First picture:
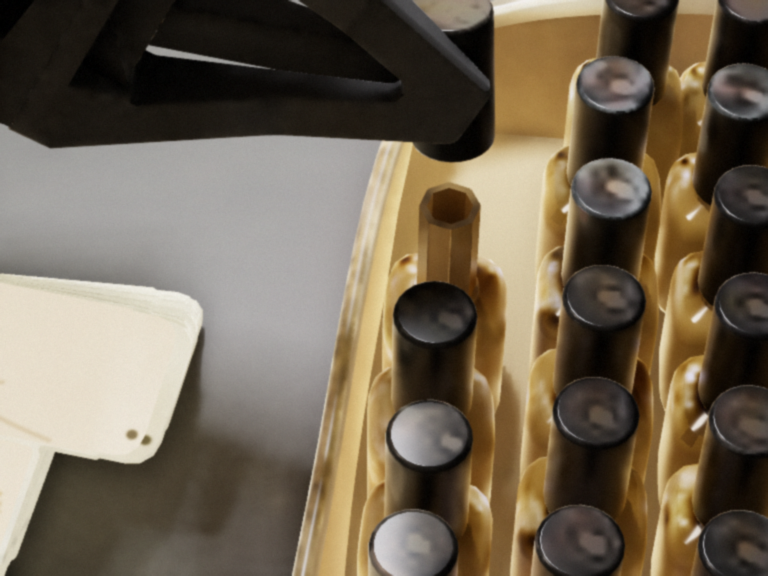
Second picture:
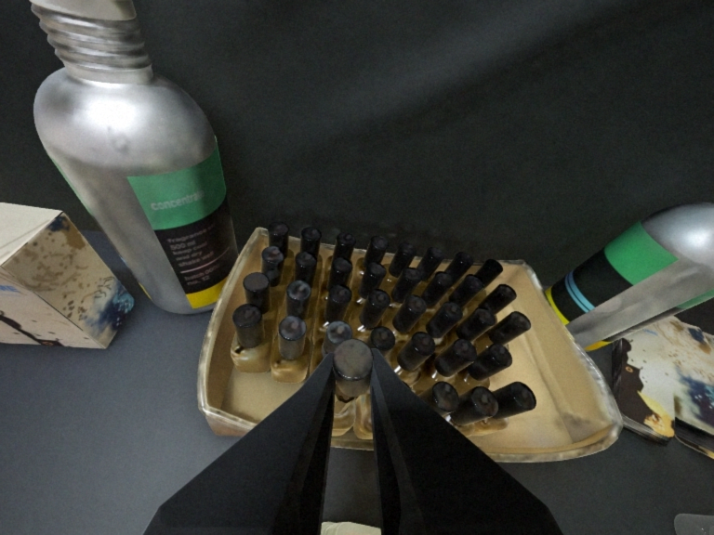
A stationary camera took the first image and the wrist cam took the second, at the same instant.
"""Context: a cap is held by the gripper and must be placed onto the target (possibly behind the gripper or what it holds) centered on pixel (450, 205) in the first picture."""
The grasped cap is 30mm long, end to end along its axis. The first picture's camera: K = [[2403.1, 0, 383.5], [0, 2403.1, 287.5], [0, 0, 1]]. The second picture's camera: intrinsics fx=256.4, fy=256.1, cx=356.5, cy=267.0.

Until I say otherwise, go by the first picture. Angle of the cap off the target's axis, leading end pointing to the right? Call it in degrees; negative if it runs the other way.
3
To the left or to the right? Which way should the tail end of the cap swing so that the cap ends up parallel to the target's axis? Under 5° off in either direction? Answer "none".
none
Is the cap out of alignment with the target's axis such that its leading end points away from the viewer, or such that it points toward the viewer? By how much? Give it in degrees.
13° toward
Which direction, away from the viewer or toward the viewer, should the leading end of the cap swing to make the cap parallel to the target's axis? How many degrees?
13° away
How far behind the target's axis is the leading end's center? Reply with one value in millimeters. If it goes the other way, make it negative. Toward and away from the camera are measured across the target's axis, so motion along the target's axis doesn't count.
-0.1
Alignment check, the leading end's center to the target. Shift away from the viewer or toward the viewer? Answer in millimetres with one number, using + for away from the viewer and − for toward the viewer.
0.1
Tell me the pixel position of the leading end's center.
(453, 139)
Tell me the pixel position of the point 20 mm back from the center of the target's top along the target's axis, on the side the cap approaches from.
(453, 138)
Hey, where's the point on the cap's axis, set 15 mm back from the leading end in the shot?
(451, 73)
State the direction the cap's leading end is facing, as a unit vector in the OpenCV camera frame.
[0.04, 0.76, 0.65]
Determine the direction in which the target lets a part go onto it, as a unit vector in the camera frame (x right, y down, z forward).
[-0.01, 0.60, 0.80]
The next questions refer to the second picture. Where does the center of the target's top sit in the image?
(345, 390)
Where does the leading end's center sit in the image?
(353, 378)
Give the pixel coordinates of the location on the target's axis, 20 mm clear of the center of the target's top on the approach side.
(353, 378)
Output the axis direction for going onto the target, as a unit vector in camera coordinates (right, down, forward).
[-0.21, 0.64, 0.74]
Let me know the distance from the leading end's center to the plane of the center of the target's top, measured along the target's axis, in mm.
19.9
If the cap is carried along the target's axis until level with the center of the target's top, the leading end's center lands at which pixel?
(345, 390)
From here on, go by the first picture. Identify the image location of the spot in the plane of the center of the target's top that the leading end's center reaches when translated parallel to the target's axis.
(450, 206)
